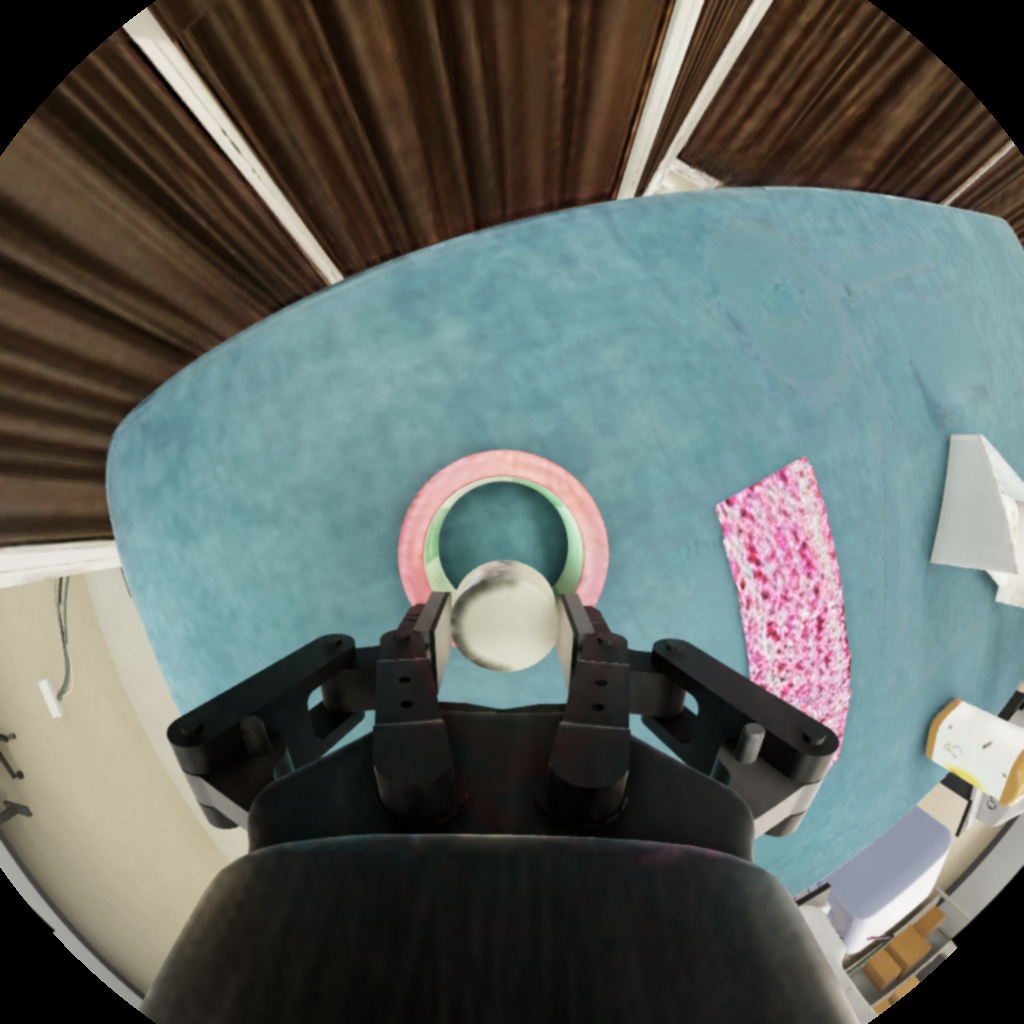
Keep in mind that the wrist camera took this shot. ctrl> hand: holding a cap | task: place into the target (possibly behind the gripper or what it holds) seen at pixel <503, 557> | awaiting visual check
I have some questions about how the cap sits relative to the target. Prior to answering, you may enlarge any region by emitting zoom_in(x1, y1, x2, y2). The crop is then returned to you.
zoom_in(300, 400, 690, 790)
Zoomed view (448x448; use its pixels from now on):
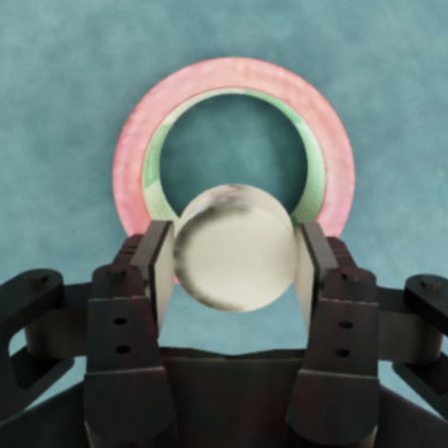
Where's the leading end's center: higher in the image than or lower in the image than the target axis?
Lower
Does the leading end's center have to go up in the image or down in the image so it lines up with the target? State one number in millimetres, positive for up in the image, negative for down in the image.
16.1
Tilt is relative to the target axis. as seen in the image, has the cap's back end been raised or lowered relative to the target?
it's been lowered.
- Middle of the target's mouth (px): (233, 181)
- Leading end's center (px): (235, 236)
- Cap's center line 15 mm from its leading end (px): (234, 257)
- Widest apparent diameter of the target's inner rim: 186 px
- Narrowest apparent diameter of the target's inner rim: 183 px
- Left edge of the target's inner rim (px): (140, 180)
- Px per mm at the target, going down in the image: 2.5
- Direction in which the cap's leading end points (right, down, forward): [-0.01, -0.25, 0.97]
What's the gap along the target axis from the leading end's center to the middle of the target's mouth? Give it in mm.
Hard to tell when looking along the axis: about 24 to 45 mm. A side view would help.
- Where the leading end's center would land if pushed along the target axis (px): (234, 220)
